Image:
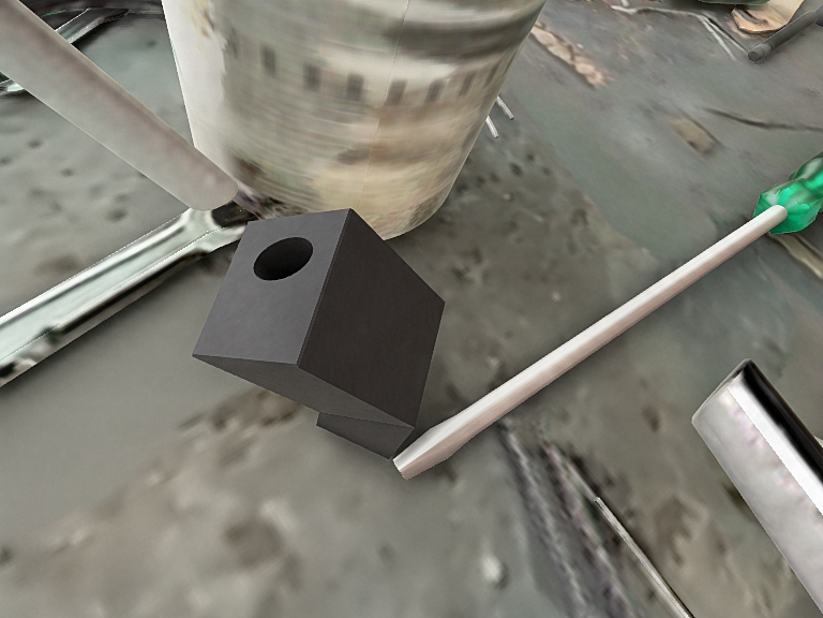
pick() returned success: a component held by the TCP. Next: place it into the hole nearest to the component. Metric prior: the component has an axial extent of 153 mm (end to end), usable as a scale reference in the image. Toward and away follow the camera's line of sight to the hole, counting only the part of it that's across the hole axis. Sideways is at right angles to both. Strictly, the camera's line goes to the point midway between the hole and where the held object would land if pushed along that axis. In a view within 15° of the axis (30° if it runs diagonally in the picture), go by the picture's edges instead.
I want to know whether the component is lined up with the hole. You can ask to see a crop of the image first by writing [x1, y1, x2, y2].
[0, 0, 500, 500]
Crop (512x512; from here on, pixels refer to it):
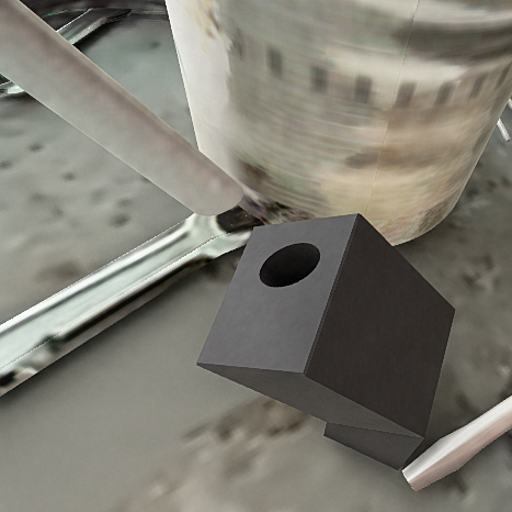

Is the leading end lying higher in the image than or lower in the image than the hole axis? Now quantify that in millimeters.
higher, 2 mm

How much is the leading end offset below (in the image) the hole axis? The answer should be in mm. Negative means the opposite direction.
-2

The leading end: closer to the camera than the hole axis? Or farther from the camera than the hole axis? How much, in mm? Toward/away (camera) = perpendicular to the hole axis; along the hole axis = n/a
closer, 3 mm

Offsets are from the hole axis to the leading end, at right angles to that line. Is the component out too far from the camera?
No

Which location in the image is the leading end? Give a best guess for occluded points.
(221, 202)

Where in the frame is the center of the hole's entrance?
(288, 264)

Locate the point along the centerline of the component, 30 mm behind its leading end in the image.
(43, 64)

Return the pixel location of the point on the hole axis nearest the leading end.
(208, 205)

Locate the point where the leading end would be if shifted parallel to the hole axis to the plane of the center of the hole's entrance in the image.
(300, 263)
